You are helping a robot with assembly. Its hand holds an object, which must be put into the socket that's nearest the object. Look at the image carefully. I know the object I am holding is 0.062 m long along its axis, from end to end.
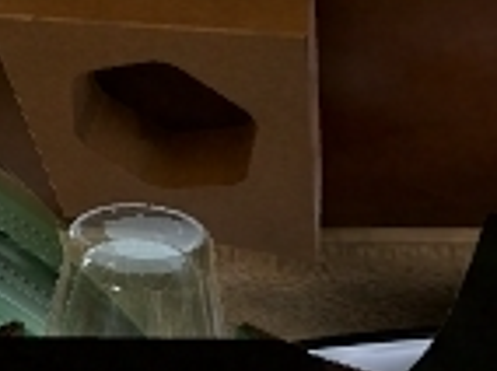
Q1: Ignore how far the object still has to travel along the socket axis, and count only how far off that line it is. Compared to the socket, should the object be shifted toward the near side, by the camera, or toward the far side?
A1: Toward the near side, 34.3 mm.
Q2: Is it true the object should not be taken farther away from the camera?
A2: Yes
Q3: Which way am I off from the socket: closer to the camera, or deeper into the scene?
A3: Deeper into the scene.
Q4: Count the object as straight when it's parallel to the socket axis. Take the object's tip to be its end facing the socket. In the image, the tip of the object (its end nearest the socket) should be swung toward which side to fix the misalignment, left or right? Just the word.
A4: right
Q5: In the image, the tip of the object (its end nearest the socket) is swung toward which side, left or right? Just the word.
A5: left
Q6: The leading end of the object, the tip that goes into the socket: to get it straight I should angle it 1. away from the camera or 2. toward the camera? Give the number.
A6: 1
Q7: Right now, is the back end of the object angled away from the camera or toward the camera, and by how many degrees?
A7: Away from the camera, 3.8 degrees
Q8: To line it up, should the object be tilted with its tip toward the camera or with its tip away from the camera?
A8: Tilt it 3.8° with its tip away from the camera.
